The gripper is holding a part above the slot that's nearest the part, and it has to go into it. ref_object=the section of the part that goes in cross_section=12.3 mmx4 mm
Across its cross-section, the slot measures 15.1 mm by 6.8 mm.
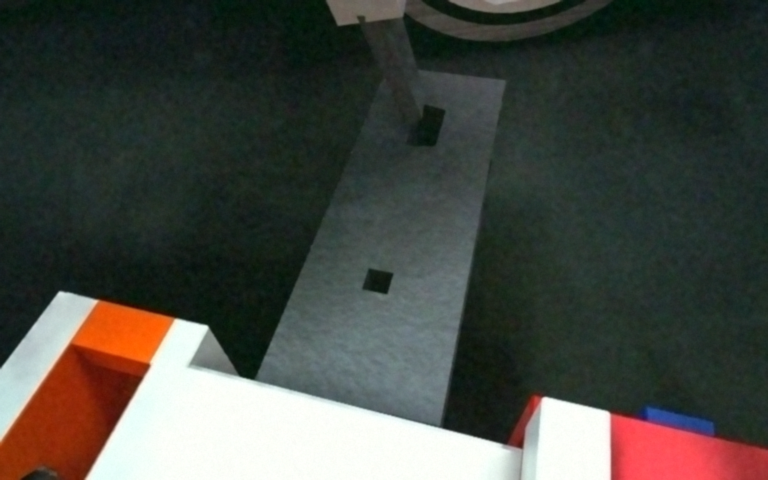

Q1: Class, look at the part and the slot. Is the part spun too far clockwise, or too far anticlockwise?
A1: anticlockwise
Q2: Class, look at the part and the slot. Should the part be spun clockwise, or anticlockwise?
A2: clockwise
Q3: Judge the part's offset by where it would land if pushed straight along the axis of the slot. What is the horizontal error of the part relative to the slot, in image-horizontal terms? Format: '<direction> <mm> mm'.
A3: left 2.5 mm
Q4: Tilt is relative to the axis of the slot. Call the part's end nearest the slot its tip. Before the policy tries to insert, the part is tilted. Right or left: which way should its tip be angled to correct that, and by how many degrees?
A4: Left, 14 degrees
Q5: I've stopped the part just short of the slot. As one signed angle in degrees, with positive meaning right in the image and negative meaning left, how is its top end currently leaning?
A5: -14°
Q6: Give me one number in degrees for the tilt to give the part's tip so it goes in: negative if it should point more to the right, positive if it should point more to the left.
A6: +14°
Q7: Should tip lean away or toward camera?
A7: toward
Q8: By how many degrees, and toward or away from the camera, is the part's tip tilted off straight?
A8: 13 degrees, away from the camera.
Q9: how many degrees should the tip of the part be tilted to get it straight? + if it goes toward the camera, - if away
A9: +13°
